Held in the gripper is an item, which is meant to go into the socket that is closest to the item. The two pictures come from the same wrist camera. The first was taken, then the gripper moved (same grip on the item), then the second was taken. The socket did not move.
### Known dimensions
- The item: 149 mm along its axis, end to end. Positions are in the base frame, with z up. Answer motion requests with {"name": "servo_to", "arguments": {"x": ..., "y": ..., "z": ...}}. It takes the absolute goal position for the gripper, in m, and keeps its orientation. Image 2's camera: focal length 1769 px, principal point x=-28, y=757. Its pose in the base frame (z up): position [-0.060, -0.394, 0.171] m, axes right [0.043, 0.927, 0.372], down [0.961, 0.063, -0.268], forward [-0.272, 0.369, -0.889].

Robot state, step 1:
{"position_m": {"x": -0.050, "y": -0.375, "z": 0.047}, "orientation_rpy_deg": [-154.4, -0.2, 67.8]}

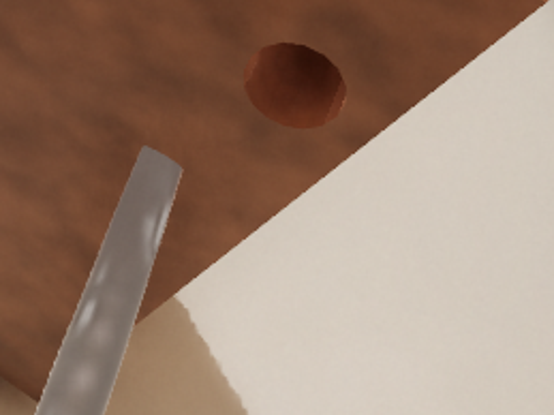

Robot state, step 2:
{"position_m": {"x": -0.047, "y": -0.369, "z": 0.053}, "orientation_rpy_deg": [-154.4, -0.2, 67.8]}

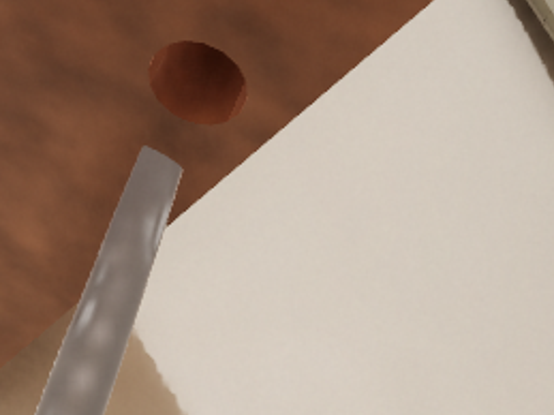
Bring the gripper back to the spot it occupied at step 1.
{"name": "servo_to", "arguments": {"x": -0.050, "y": -0.375, "z": 0.047}}
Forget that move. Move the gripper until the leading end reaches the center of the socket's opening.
{"name": "servo_to", "arguments": {"x": -0.055, "y": -0.365, "z": 0.053}}
